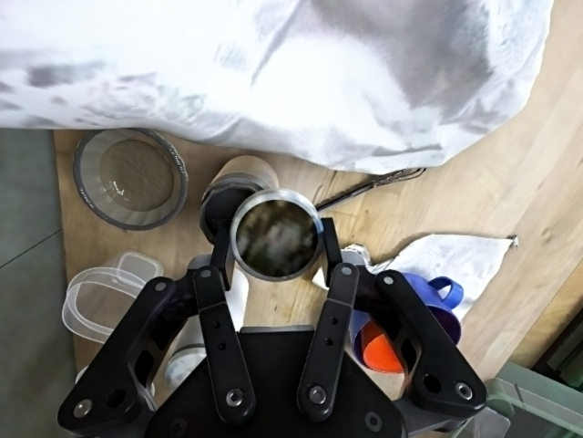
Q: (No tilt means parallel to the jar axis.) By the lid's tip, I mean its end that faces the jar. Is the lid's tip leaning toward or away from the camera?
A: It's leaning away from the camera.
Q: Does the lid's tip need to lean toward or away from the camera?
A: It needs to lean toward the camera.
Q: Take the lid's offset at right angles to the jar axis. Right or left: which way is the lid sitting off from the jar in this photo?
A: right
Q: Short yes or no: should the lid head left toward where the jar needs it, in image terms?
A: Yes
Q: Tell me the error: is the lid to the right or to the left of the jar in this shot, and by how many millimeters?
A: To the right, 25 millimeters
